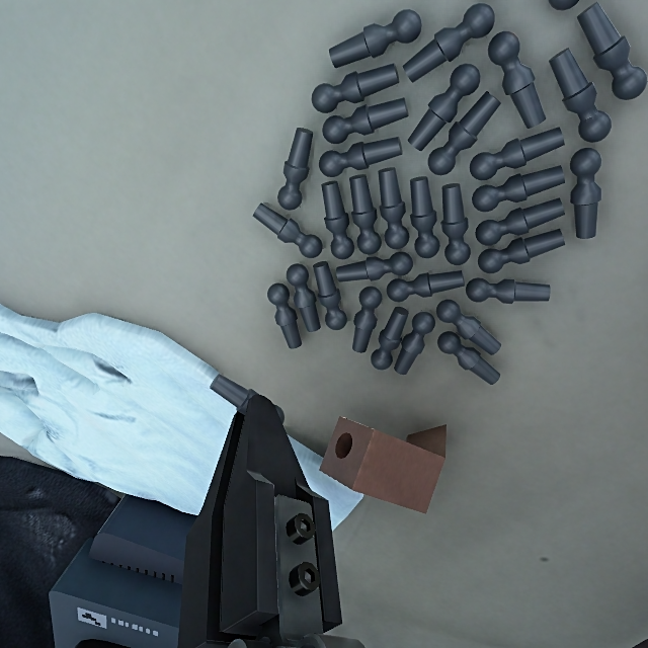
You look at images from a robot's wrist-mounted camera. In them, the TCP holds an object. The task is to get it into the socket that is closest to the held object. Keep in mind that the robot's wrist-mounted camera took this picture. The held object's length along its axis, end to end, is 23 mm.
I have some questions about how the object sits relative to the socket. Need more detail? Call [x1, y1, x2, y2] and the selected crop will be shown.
[130, 290, 400, 560]
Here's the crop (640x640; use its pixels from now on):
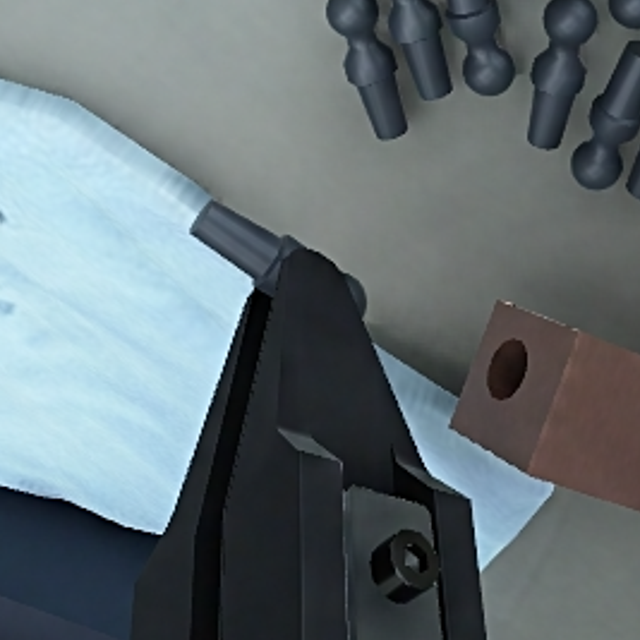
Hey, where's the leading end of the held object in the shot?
(361,317)
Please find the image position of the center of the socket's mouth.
(507,369)
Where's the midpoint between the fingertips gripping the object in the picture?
(295,256)
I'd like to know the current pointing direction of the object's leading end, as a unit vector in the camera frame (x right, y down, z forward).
[0.78, 0.56, 0.29]
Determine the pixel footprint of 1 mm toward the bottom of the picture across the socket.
7.8
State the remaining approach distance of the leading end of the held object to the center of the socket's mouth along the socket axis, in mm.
24.5 mm
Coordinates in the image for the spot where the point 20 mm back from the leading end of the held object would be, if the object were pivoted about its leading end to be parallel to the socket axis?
(215,263)
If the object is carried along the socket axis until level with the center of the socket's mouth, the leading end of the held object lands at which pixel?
(516,374)
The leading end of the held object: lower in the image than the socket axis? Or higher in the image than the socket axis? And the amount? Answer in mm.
Lower, 0.2 mm
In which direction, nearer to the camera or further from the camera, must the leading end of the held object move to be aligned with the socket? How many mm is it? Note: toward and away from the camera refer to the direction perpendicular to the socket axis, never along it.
Further, 2.4 mm
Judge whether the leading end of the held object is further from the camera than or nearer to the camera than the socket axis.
Nearer
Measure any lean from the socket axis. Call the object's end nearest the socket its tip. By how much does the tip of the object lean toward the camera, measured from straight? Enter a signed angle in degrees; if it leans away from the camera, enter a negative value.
10°
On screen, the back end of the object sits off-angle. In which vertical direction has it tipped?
Up
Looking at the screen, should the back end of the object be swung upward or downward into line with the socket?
downward
